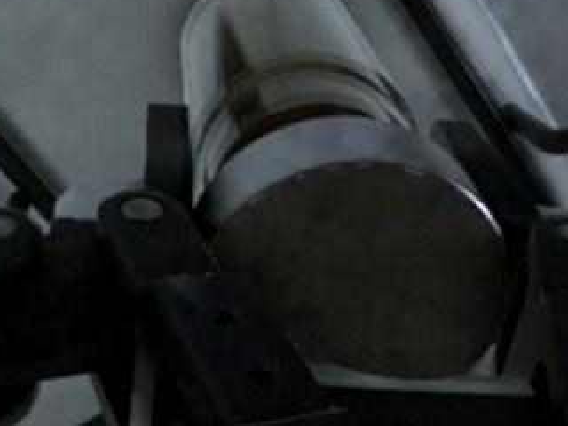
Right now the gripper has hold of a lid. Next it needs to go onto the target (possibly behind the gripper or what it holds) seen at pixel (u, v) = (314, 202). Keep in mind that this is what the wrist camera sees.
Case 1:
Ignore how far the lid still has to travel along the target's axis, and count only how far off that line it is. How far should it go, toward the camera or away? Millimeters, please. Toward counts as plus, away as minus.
-1.7 mm
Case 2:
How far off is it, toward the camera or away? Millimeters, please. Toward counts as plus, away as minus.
+1.7 mm
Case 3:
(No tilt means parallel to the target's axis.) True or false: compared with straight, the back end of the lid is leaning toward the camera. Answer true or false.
false
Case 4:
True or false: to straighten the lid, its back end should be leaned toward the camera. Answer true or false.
true
